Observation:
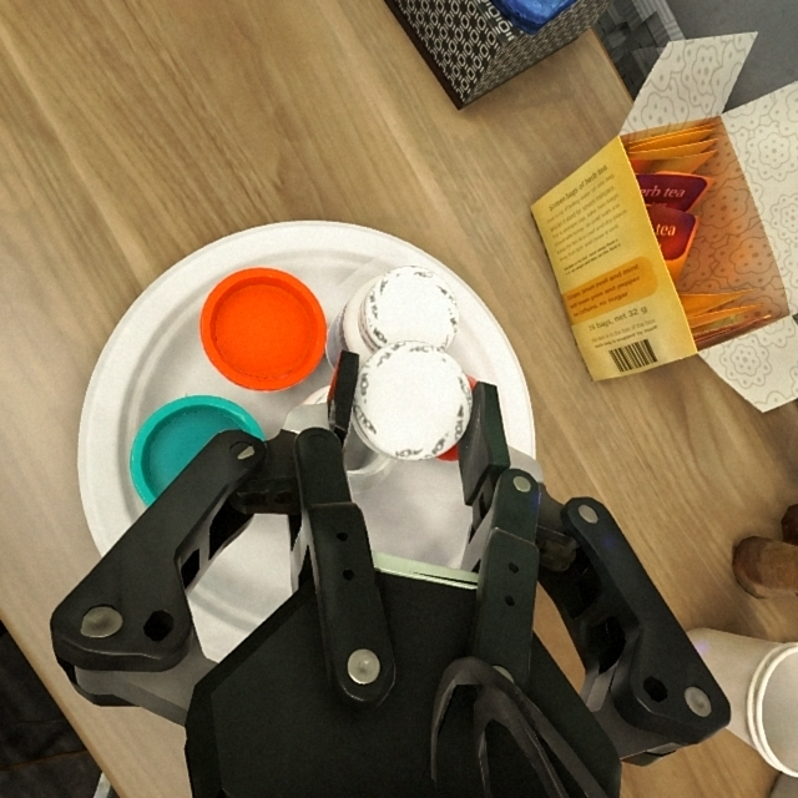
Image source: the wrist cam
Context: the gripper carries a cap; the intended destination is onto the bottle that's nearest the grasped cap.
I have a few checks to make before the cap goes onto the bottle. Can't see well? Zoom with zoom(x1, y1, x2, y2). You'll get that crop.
zoom(290, 290, 530, 530)
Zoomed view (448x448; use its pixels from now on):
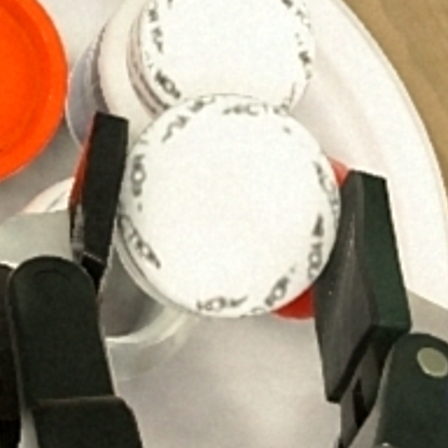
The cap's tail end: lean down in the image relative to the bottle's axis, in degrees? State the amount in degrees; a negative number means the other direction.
-2
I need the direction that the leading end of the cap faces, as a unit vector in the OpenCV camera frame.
[-0.19, 0.13, 0.97]
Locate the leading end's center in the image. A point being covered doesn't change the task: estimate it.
(211, 216)
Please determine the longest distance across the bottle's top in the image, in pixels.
154 px
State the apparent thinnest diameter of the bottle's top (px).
149 px
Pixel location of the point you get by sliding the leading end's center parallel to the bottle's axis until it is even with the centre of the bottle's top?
(183, 224)
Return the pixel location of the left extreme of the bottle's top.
(51, 271)
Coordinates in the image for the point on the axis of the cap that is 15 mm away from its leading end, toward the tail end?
(228, 205)
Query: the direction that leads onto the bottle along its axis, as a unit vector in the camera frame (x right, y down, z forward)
[-0.29, 0.10, 0.95]
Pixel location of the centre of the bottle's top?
(128, 272)
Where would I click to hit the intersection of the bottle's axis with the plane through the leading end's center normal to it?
(152, 268)
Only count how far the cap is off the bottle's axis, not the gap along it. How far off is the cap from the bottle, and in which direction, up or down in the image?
9.9 mm up
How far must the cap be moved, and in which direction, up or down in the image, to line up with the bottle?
9.9 mm down
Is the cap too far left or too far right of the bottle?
right
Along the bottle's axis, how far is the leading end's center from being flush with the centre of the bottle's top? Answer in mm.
Hard to tell from nearly end-on: probably 7 to 29 mm. A look from the side would help.
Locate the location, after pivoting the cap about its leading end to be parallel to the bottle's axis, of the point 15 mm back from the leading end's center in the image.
(237, 208)
